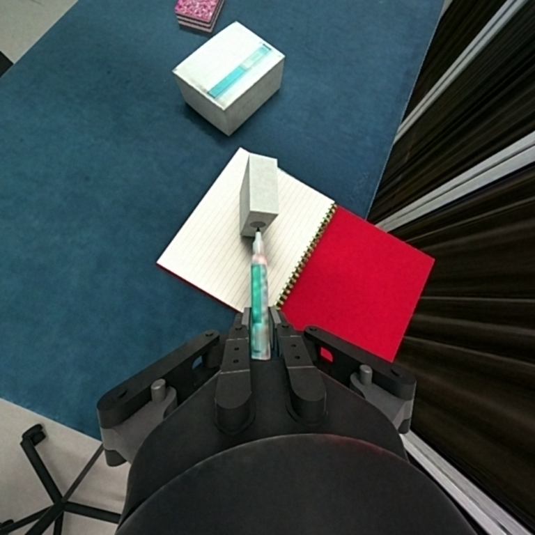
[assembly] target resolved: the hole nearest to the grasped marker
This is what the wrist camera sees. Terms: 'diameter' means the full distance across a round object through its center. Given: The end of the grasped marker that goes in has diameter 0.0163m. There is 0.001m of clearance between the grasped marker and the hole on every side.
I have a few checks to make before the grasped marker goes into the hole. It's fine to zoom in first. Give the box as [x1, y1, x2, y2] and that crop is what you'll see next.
[200, 220, 300, 320]
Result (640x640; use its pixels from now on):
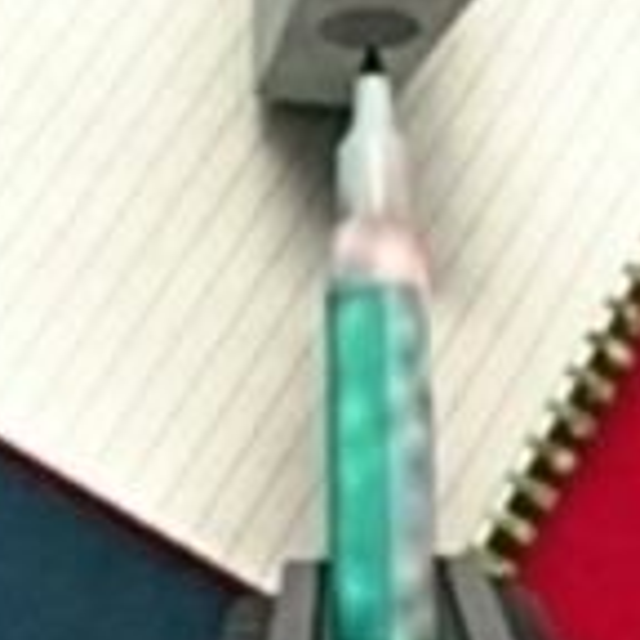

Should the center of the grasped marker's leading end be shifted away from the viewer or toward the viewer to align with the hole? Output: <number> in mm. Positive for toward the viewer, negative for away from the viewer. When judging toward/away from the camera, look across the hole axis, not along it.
-8

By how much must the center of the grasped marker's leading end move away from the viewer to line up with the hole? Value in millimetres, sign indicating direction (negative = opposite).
+8

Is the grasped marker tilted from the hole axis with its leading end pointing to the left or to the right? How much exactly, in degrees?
0°
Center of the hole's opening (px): (369, 29)
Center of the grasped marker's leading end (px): (372, 48)
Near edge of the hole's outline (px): (369, 6)
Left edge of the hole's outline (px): (317, 30)
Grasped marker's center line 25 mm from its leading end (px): (375, 190)
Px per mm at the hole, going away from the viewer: 2.4
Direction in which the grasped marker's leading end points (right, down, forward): [-0.03, -0.98, 0.21]
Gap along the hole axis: 7 mm
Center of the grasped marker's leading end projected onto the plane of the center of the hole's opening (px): (371, 9)
